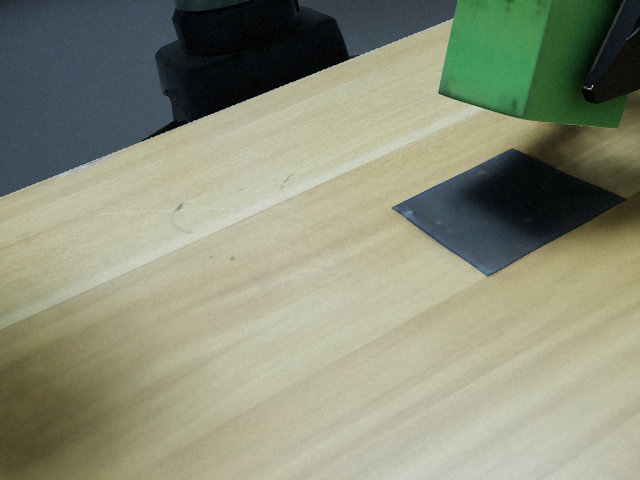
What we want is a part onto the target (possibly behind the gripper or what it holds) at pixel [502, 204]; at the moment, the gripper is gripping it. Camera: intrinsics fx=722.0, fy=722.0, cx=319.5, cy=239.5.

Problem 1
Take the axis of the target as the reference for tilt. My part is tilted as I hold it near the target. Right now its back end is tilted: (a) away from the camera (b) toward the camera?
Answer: a
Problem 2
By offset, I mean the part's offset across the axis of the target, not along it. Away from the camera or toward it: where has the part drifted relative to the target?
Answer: Away from it
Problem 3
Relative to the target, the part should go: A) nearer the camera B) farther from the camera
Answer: A
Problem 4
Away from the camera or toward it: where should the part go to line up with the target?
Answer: Toward it
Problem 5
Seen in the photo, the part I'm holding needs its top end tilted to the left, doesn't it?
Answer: Yes
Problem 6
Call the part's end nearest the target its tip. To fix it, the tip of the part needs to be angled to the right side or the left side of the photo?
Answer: It needs to be angled to the right side.
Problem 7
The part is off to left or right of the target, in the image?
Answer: Right
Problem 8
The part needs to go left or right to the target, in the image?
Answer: Left
